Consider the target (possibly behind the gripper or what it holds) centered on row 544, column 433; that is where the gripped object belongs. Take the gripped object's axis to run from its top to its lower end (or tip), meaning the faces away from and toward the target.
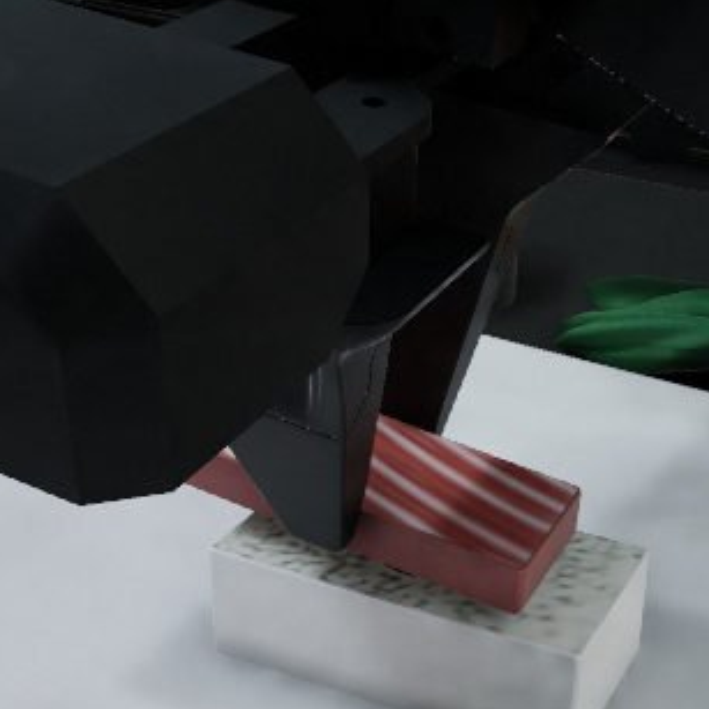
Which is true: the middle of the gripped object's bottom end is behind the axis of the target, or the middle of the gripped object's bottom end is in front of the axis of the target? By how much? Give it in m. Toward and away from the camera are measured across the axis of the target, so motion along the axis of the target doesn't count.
0.0048 m behind

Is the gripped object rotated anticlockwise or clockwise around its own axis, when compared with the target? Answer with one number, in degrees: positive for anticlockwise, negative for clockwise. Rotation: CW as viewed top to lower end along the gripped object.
-1

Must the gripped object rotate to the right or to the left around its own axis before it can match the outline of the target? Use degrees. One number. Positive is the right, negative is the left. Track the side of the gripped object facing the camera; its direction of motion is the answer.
1

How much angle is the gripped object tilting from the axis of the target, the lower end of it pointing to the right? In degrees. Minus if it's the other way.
-1

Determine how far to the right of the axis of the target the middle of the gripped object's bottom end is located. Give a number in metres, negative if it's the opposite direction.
-0.0134

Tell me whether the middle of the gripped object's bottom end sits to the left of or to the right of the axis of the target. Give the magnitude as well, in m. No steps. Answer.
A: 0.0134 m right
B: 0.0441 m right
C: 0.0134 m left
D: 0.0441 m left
C

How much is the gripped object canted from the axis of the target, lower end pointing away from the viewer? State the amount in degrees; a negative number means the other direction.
9

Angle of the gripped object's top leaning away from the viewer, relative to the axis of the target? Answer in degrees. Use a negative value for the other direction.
-9

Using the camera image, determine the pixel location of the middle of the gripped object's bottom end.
(358, 502)

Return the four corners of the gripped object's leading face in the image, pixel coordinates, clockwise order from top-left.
(140, 471), (224, 402), (577, 534), (517, 622)

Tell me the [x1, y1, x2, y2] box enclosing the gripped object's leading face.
[140, 402, 577, 622]

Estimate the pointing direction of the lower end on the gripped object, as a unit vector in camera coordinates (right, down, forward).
[-0.11, 0.82, 0.57]

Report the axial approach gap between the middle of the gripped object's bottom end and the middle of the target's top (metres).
0.0057

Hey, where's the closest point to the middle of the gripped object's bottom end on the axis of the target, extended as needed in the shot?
(434, 516)

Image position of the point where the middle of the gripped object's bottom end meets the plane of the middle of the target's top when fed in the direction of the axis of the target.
(358, 529)
